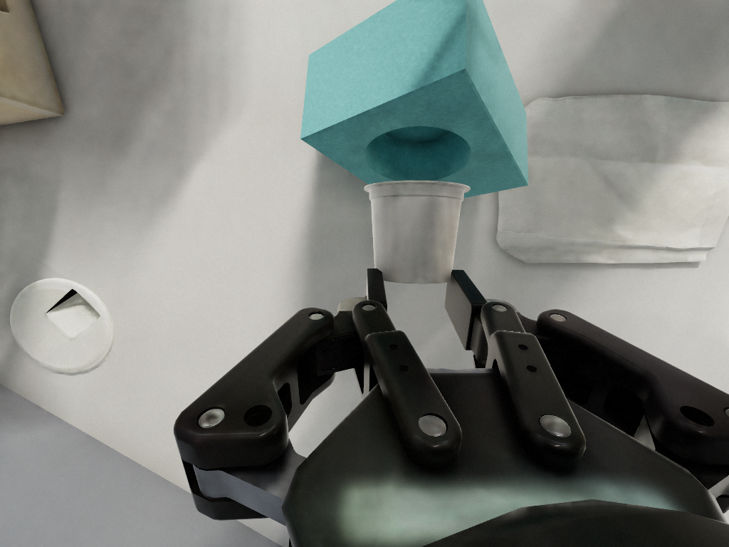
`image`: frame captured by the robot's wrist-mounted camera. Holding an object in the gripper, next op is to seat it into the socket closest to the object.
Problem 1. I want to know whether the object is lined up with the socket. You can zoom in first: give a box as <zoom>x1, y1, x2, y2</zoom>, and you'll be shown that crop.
<zoom>230, 90, 520, 380</zoom>
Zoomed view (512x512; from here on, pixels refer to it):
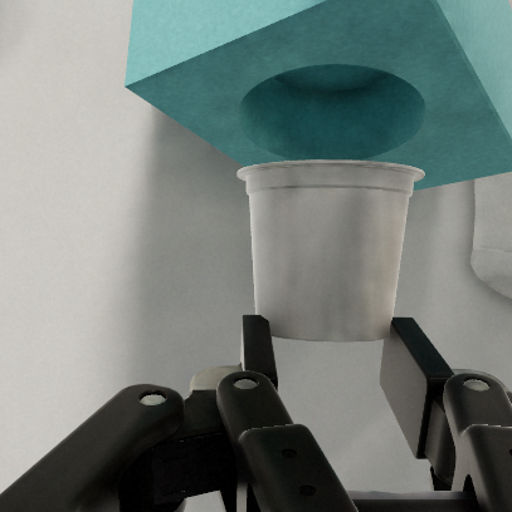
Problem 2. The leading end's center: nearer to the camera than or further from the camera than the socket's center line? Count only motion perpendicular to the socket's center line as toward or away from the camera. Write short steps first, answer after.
Leading end at [328, 174], socket at [329, 120]
Gap along the axis ≈ 19.9 mm
Pushed straight in, it lands at [330, 108]
Its miss has a component of 12.6 px nearer to the camera
Scale that way ≈ 1.86 px/mm
Offset = 12.6 / 1.86 = 6.8 mm
=> nearer
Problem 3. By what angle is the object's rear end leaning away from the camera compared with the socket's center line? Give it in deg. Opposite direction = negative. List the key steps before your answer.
If it were straight, the object would be seen about 65° from end-on
It's seen about 82° from end-on
Its rear end leans 82 - 65 = 17° further from the camera, so its leading end points nearer to the camera
=> 17
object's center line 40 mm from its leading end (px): [322, 319]
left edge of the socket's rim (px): [237, 122]
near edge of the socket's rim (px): [331, 64]
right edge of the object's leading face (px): [423, 174]
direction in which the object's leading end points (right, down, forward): [0.02, -0.99, -0.11]
